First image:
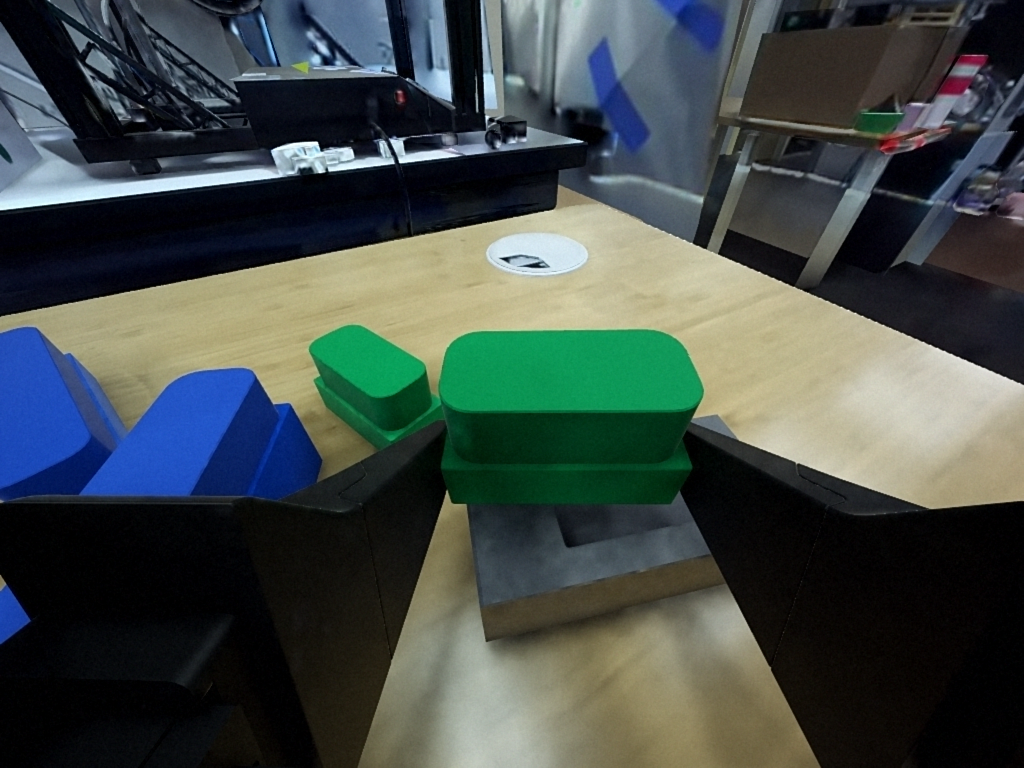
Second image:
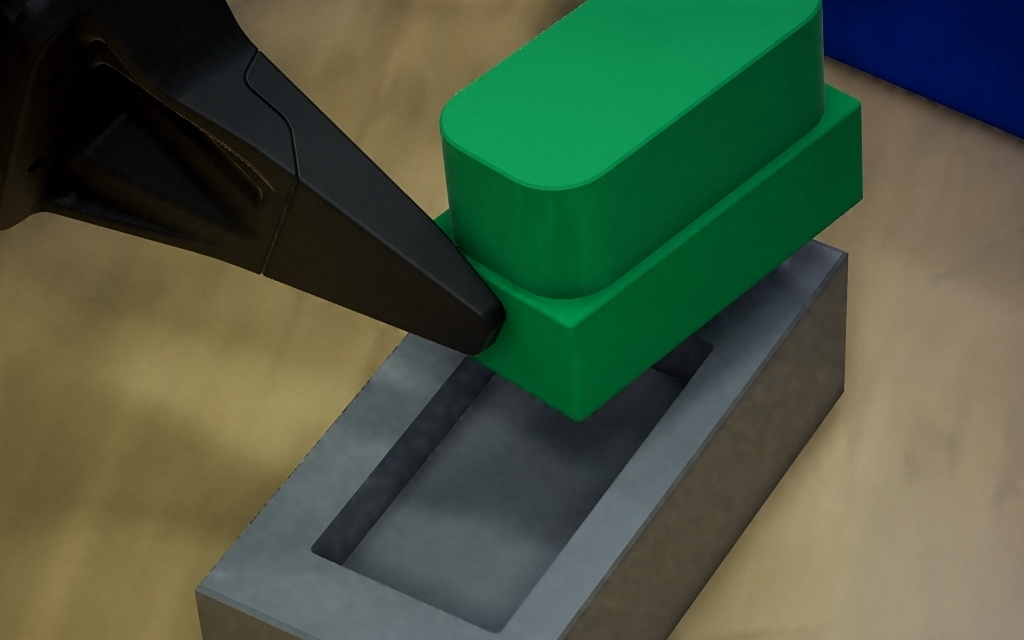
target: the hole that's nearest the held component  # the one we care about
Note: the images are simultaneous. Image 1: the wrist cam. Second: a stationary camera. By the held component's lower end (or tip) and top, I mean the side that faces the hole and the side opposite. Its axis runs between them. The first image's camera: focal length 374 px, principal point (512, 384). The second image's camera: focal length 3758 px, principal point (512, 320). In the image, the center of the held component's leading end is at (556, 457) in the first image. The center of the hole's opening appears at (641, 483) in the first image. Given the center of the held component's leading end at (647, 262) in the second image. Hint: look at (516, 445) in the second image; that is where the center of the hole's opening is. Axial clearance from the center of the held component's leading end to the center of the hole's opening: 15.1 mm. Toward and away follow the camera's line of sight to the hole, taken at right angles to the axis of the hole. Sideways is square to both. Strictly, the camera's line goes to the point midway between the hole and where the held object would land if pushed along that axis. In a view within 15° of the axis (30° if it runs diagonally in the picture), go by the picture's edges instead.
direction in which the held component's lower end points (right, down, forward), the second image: [0.08, 0.73, 0.68]

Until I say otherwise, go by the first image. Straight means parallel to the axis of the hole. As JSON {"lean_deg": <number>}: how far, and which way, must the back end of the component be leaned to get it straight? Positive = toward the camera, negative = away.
{"lean_deg": -4.2}
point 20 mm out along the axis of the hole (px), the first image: (656, 446)
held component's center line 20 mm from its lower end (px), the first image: (561, 417)

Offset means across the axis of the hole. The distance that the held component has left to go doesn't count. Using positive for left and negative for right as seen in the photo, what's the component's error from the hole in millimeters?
+27.6 mm
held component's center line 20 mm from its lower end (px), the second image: (640, 160)
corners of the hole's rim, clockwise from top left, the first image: (538, 461), (698, 433), (755, 508), (566, 548)
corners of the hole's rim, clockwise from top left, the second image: (533, 272), (716, 345), (497, 635), (307, 551)
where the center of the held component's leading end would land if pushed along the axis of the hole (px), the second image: (649, 332)

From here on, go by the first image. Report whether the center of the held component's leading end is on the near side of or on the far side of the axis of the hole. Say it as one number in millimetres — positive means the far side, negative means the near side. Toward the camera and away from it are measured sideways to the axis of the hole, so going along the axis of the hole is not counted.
-11.4

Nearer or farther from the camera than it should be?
nearer

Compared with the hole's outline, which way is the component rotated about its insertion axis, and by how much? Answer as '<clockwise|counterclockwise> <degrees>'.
clockwise 12.7

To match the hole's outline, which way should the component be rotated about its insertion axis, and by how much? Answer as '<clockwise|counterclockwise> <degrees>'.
counterclockwise 12.7
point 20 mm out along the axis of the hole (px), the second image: (510, 353)

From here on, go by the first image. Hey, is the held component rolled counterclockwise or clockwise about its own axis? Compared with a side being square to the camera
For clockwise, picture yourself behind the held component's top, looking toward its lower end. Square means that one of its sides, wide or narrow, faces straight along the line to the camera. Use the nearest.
counterclockwise
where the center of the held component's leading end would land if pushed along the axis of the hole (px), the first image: (553, 484)

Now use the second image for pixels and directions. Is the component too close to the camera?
No.

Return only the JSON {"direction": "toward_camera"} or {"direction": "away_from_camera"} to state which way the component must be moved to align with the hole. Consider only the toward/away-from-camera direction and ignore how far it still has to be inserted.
{"direction": "toward_camera"}
